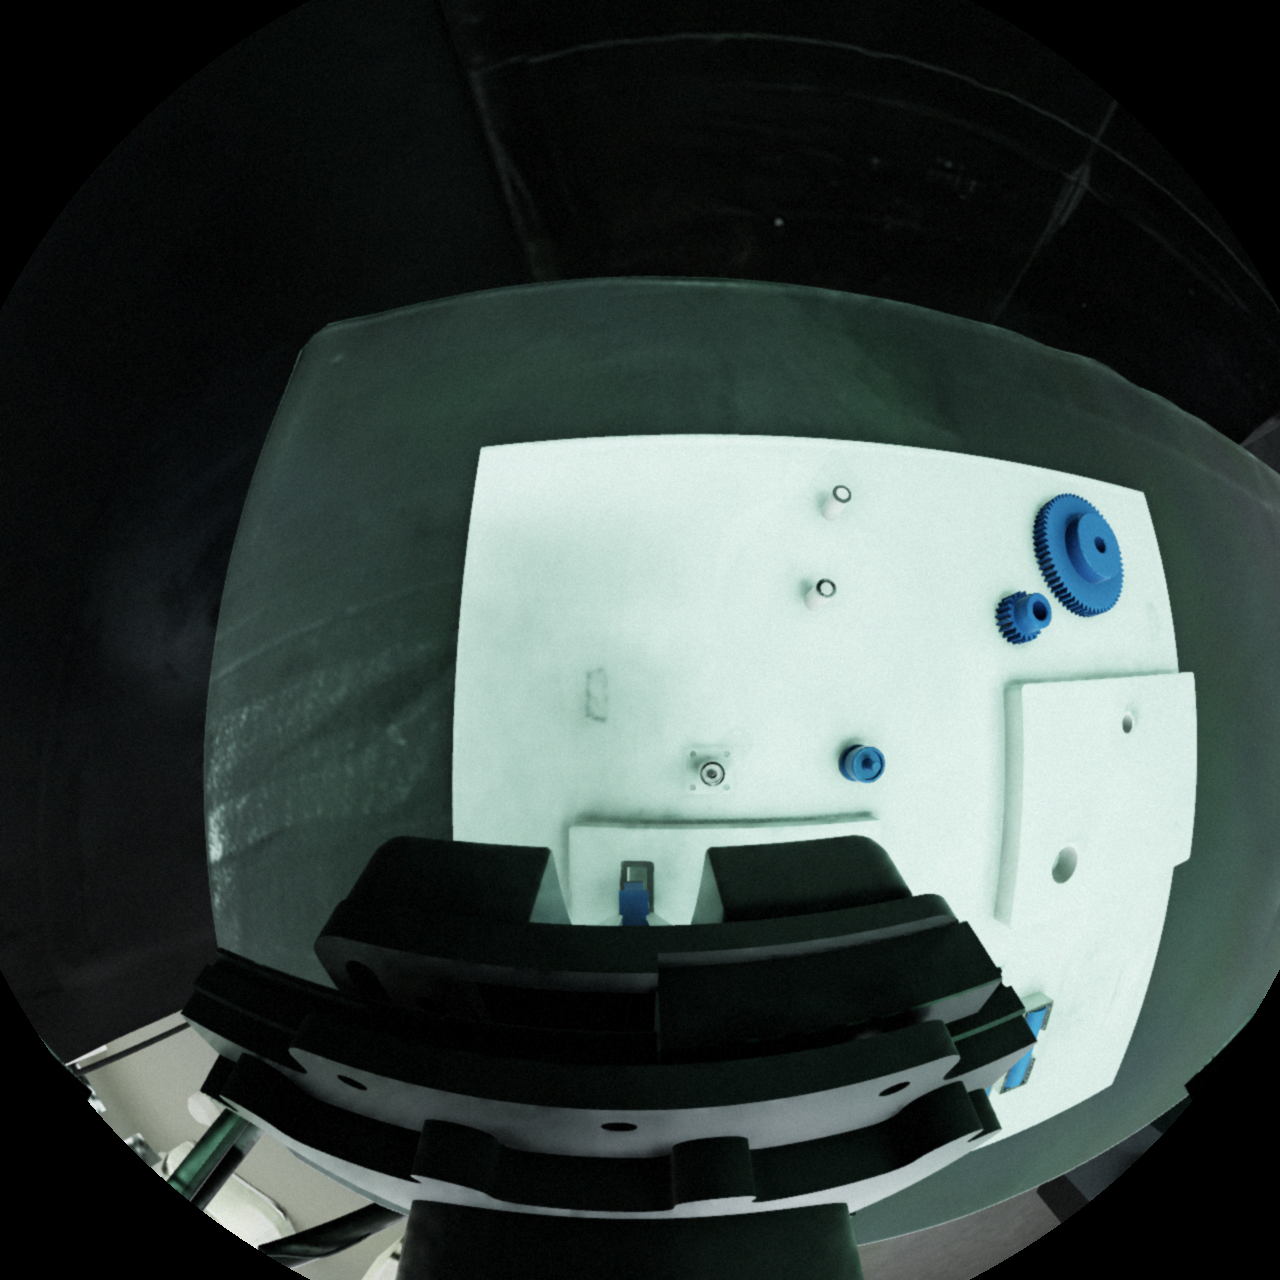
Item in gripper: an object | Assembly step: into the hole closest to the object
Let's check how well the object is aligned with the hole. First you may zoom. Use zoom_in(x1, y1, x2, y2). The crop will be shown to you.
zoom_in(580, 840, 680, 940)
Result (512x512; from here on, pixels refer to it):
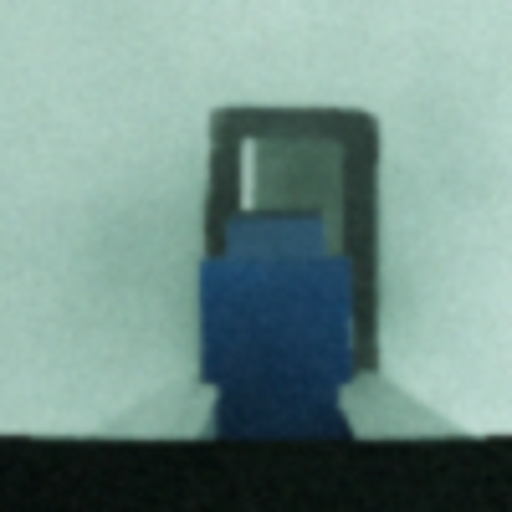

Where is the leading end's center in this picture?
[278, 325]

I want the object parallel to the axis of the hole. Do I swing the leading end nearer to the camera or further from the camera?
further

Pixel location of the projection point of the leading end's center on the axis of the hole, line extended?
[281, 302]

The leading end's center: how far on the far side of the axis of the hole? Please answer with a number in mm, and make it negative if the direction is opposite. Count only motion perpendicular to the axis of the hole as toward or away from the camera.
2

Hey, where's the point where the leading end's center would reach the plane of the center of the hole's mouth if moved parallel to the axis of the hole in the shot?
[288, 287]

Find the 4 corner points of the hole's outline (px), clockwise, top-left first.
[240, 137], [344, 140], [341, 388], [239, 384]

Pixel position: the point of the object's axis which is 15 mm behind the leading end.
[278, 433]

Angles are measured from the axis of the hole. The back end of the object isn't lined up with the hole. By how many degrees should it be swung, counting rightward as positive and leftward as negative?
-7°

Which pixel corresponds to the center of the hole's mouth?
[291, 264]

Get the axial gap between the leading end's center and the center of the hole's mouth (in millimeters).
8 mm

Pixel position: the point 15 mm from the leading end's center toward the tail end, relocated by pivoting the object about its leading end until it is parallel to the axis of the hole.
[257, 404]

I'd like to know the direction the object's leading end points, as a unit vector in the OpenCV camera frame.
[-0.01, 0.04, 1.00]
